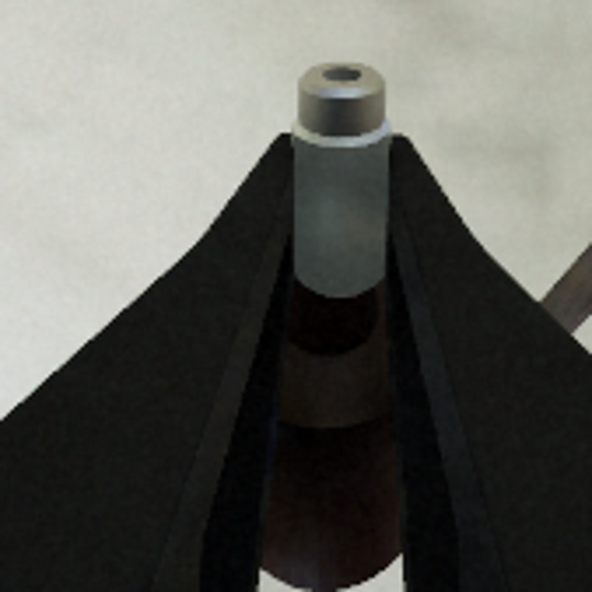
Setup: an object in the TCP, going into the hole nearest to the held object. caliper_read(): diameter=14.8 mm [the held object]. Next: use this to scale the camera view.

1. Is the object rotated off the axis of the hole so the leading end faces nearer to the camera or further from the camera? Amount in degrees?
nearer, 13°

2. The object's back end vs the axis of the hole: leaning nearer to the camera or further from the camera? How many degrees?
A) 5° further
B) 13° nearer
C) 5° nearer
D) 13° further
D

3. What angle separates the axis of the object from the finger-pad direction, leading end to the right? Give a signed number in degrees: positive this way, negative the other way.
1
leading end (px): [340, 274]
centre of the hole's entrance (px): [329, 308]
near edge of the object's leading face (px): [340, 305]
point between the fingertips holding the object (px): [342, 162]
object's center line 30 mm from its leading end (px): [341, 99]
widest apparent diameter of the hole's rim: 102 px
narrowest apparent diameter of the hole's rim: 88 px
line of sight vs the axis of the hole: 38°
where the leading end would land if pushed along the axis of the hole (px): [339, 310]
